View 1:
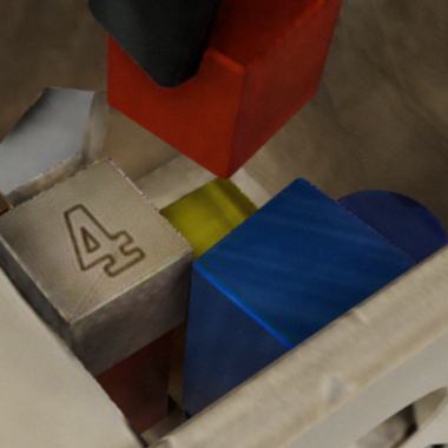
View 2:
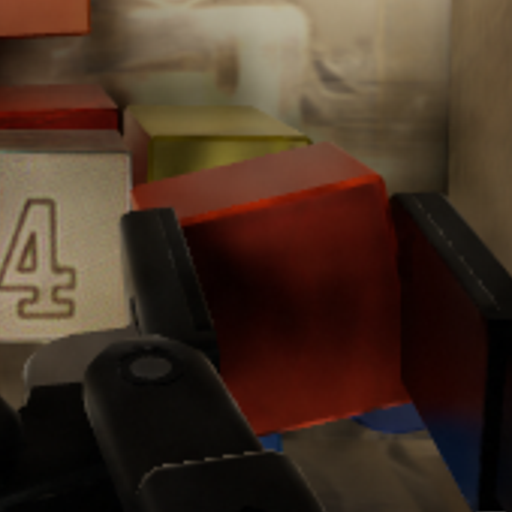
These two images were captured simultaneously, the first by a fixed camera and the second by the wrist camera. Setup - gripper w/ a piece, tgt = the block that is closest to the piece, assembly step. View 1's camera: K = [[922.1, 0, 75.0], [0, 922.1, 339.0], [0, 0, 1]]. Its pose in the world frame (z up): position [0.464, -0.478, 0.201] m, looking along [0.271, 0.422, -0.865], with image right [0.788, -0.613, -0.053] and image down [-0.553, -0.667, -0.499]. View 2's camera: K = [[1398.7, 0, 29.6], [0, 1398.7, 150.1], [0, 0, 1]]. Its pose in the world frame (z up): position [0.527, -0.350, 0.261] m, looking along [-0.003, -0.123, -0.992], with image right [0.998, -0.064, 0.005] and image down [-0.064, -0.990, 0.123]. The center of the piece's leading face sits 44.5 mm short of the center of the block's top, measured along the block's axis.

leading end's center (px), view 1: (211, 98)
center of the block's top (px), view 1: (213, 236)
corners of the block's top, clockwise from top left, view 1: (127, 225), (224, 169), (302, 247), (202, 309)
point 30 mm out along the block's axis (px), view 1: (225, 147)
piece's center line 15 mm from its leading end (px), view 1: (220, 37)
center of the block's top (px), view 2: (229, 217)
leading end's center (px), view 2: (251, 261)
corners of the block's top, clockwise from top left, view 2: (147, 134), (315, 136), (309, 300), (144, 298)
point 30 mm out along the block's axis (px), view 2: (258, 252)
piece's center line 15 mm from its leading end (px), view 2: (270, 290)
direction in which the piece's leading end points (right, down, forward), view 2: [-0.01, -0.16, 0.99]
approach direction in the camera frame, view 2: [-0.01, -0.12, 0.99]
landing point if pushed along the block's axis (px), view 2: (208, 208)
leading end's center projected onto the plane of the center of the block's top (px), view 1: (197, 239)
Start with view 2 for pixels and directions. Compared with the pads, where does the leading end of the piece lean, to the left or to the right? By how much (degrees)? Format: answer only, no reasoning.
0°
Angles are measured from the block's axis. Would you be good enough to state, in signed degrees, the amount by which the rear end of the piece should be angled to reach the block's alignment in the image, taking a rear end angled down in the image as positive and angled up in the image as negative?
-2°
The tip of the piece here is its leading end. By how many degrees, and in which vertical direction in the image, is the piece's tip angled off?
2° up
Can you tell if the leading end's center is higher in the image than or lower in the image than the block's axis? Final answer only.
higher
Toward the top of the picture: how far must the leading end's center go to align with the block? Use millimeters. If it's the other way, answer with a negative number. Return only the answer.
-1.6
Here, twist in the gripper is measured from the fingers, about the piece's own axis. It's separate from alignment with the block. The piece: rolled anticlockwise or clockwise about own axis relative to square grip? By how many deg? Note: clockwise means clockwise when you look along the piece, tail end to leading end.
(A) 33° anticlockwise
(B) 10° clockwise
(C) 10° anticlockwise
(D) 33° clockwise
C
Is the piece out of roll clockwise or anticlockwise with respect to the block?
anticlockwise
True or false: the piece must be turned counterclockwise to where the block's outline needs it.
False
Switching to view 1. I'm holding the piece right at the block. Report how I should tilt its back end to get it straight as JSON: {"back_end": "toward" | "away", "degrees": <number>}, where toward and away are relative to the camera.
{"back_end": "away", "degrees": 2}
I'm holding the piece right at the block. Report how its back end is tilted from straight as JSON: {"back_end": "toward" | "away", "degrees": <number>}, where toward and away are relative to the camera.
{"back_end": "toward", "degrees": 2}
